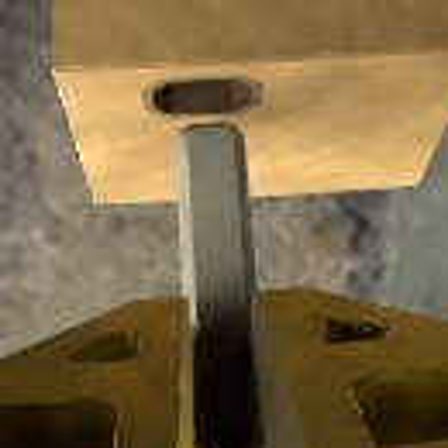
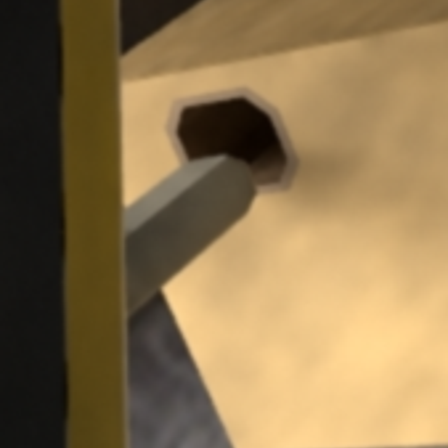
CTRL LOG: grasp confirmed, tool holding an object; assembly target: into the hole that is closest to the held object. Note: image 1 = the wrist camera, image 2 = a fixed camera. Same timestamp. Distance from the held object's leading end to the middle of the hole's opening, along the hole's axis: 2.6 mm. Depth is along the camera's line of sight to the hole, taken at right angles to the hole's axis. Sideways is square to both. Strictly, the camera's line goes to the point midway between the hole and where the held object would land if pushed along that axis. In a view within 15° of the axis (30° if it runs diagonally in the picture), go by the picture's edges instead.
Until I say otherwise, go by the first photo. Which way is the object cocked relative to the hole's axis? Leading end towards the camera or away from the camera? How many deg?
Away, 2°
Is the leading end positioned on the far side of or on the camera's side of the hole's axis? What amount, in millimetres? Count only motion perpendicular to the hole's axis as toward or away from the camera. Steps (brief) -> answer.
The first photo: leading end at x=208, y=127, hole at x=202, y=97
The second photo: leading end at x=227, y=178, hole at x=231, y=145
Let g be the gap along the axis, d the offset away from the first photo's camera, and s the offset to the right in the first photo
s ≈ 0.4 mm
In the first photo it looks 3.2 mm out along the axis: 0.91 g + 0.42 d = 3.2
In the second photo it looks 2.0 mm across the axis (down is positive): 0.92 d + 0.4 s = 2.0
Solving: g = 2.6 mm, d = 2.0 mm
So: Far side, 2.0 mm
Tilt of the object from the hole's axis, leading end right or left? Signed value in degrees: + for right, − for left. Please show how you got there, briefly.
Leading end at x=208, y=127
30 mm back along its center line: x=227, y=414
If it were straight, that would be at x=222, y=416
The difference has a component of 4.4 px right
At about 10.7 px/mm, that's 4.4 / 10.7 = 0.4 mm
Its tail end leans asin(0.4 / 30) = 1° that way, so its leading end points left
So: -1
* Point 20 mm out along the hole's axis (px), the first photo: x=212, y=285
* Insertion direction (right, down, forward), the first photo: [-0.02, -0.86, 0.51]
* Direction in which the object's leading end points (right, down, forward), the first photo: [-0.03, -0.84, 0.54]
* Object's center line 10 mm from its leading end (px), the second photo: x=159, y=233
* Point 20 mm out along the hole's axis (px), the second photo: x=89, y=264
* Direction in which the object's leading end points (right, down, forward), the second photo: [0.37, -0.37, 0.85]
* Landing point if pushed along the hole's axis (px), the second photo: x=243, y=164
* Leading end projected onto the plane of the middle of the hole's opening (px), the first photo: x=207, y=105
